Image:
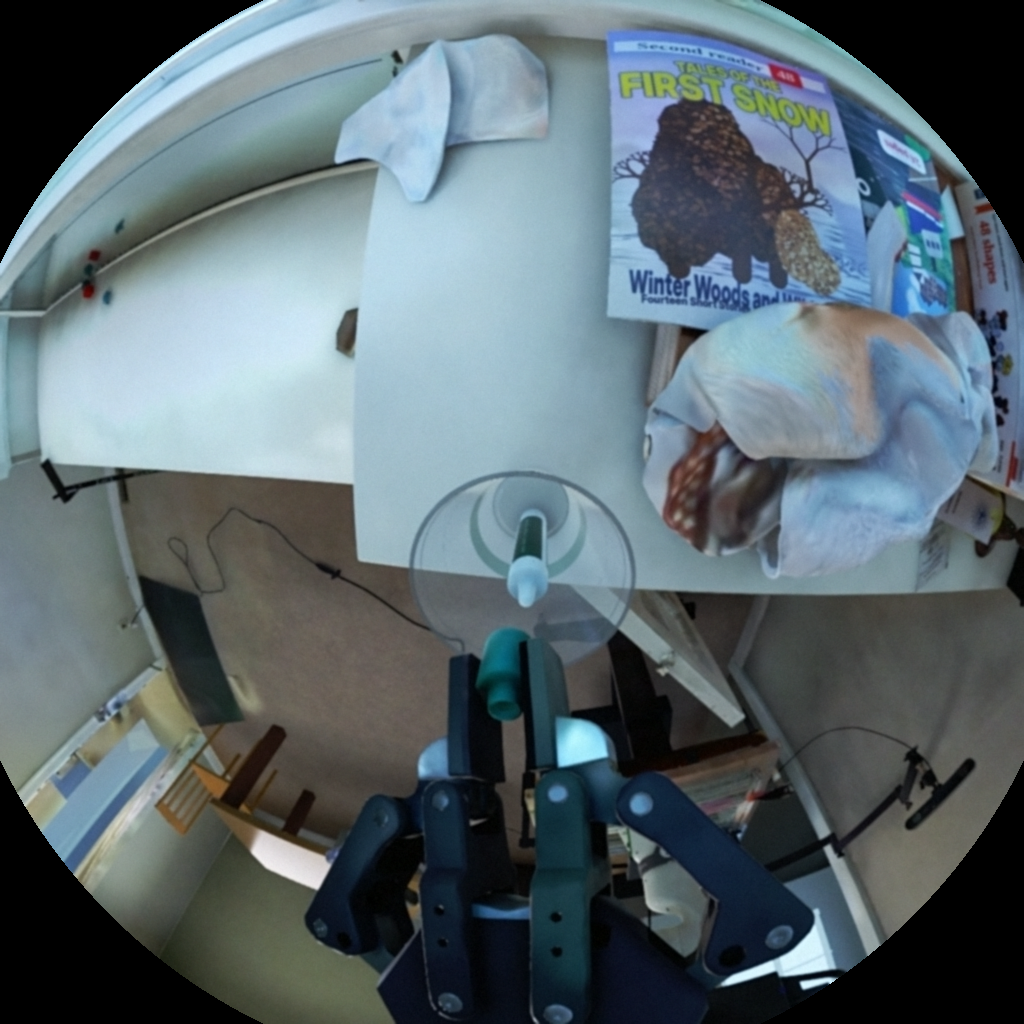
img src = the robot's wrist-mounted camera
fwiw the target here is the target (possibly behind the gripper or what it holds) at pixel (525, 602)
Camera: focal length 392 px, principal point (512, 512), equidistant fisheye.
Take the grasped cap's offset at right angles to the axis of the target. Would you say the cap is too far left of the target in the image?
Yes

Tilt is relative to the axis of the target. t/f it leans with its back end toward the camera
false

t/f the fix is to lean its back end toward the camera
true

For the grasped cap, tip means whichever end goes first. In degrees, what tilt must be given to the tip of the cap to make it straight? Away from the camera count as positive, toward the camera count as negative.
+4.0°

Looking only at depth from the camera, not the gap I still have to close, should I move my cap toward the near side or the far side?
Toward the far side.

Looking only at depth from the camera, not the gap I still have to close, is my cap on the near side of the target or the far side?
It's on the near side.

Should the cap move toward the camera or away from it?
away
